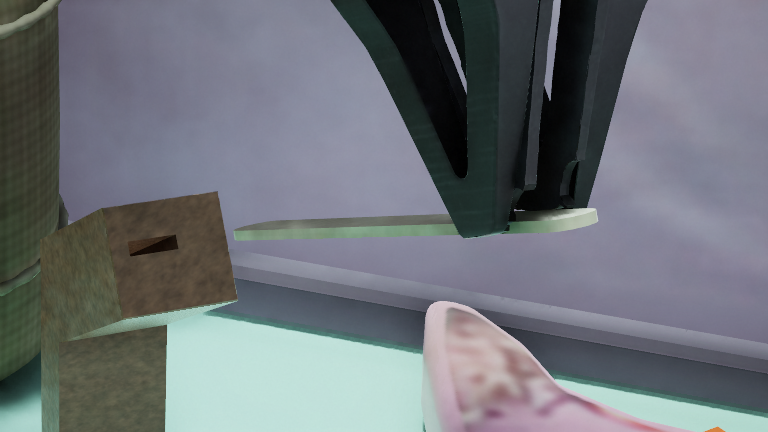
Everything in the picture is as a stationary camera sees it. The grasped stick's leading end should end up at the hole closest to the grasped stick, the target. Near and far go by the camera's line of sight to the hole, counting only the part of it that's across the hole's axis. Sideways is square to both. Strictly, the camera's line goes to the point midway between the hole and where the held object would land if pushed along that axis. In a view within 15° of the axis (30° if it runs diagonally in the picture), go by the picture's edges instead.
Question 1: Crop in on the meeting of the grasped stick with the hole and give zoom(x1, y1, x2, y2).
zoom(70, 30, 350, 310)
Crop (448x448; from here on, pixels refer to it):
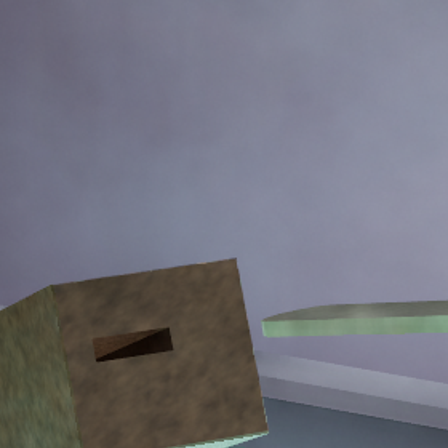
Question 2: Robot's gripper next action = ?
Tilt the grasped stick's back end 10 degrees toward the top of the picture and 6 degrees toward the viewer, pivoting on its leading end. Roll it 5 degrees clockwise, as seen from its back end. Shift the grasped stick 0.47 cm toward the top of the picture and 1.17 cm toward the viewer. Then slide it straight in.
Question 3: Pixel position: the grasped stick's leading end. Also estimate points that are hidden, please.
(281, 321)
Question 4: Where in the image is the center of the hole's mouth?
(132, 344)
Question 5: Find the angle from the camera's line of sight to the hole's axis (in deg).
20
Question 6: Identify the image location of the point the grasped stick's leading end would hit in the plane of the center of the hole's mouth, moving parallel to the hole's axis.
(224, 344)
